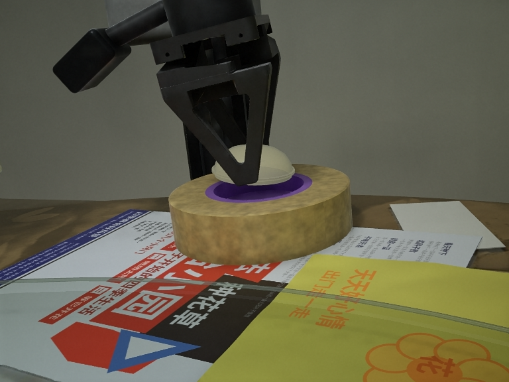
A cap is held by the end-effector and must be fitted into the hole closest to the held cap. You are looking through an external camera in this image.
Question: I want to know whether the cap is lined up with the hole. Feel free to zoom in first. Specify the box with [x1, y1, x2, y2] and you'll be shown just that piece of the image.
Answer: [180, 80, 340, 240]
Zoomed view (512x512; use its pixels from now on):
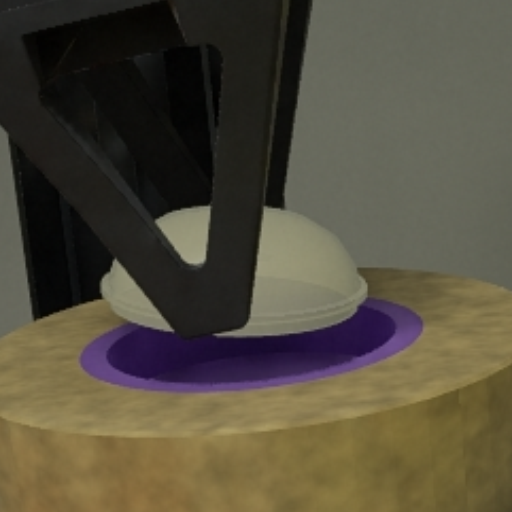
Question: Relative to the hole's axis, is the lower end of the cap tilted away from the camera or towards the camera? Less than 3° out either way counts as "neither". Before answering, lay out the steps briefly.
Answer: If it were straight, the cap would be seen about 76° from end-on
It's seen about 75° from end-on
Its upper end leans 76 - 75 = 1° towards the camera, so its lower end points away from the camera
Final answer: neither
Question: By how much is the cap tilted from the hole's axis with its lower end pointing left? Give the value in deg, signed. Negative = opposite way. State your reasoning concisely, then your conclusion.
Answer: Lower end at [233, 303]
10 mm back along its center line: [234, 258]
If it were straight, that would be at [229, 259]
The difference has a component of 5.3 px right
At about 4.6 px/mm, that's 5.3 / 4.6 = 1.2 mm
Its upper end leans asin(1.2 / 10) = 7° that way, so its lower end points left
Final answer: 7
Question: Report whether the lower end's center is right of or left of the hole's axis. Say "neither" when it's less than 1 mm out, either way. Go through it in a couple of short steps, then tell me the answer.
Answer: Lower end at [233, 303], hole at [250, 339]
Gap along the axis ≈ 7.4 mm
Pushed straight in, it lands at [237, 335]
Its miss has a component of 13.0 px left
Scale that way ≈ 4.57 px/mm
Offset = 13.0 / 4.57 = 2.8 mm
Final answer: left
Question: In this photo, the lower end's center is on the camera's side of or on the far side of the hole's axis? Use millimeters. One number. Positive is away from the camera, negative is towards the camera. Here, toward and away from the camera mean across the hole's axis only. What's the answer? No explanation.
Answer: 3.9
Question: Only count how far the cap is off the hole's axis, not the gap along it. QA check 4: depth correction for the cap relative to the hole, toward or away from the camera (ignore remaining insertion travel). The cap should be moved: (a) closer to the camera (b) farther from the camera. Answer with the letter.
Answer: a
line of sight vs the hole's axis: 75°
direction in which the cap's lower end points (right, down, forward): [-0.01, 0.96, 0.28]
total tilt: 7°
